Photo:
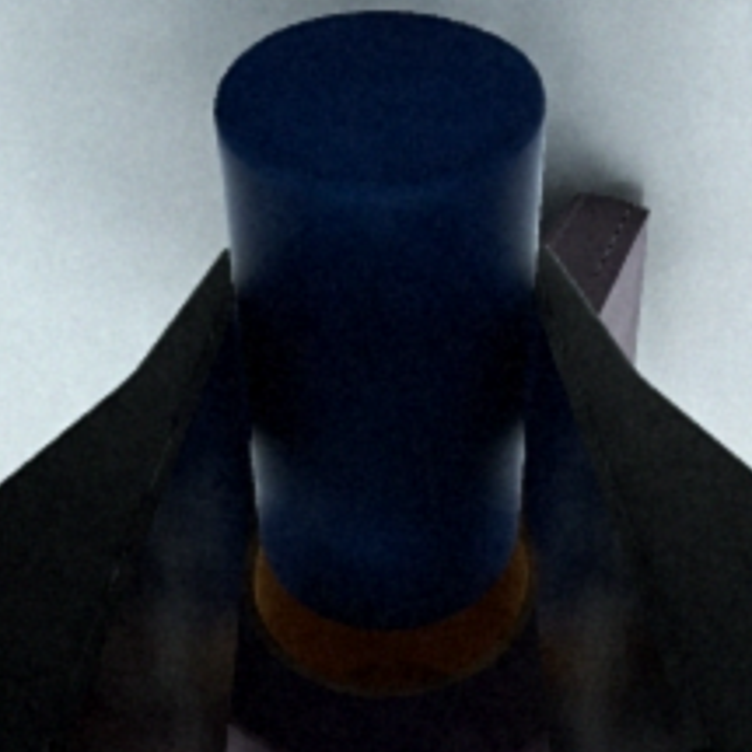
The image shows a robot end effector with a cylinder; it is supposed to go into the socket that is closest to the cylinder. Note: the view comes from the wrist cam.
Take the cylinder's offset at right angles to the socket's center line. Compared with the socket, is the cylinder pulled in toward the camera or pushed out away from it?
Pushed out
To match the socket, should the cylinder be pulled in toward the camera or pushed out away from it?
Pulled in
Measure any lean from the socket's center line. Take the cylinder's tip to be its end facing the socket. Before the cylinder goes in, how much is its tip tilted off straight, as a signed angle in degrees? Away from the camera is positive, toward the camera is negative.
+4°
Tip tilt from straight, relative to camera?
4° away from the camera.
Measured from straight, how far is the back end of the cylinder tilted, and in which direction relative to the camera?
4°, toward the camera
